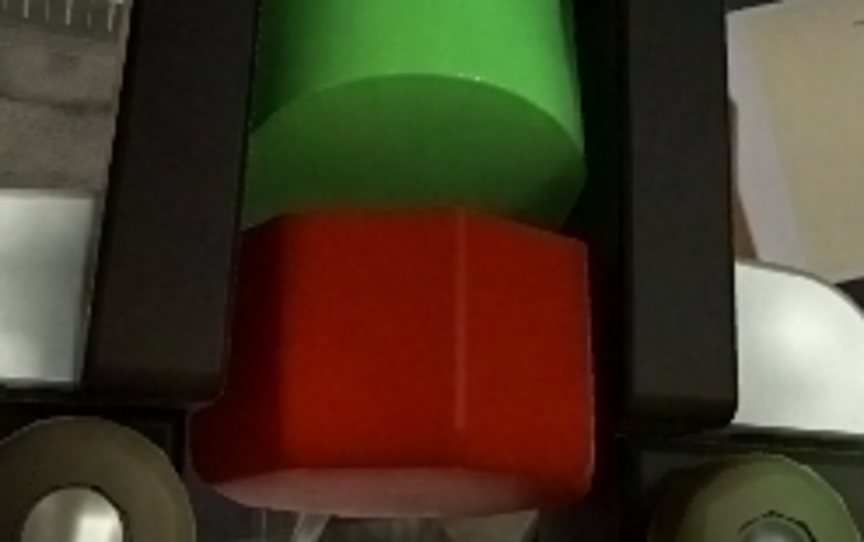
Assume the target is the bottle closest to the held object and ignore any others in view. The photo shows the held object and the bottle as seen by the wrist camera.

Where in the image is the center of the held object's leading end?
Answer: [399, 268]

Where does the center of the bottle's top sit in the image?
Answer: [409, 190]

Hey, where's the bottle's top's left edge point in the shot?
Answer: [230, 194]

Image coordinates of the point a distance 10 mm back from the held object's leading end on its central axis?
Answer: [398, 434]

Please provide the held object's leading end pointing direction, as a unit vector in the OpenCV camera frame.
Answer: [0.01, -0.92, 0.40]

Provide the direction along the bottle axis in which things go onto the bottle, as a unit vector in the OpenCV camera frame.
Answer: [-0.02, -0.76, 0.65]

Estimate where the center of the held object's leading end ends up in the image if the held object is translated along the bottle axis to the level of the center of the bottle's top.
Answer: [398, 215]

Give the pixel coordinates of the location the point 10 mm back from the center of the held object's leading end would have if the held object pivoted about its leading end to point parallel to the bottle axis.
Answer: [402, 416]

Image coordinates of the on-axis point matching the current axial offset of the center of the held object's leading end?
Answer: [411, 244]

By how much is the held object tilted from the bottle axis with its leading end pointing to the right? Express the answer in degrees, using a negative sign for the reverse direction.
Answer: 2

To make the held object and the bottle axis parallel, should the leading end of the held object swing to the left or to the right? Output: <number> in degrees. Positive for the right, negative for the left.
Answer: -2

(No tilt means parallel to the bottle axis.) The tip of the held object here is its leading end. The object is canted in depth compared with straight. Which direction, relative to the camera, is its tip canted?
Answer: Toward the camera
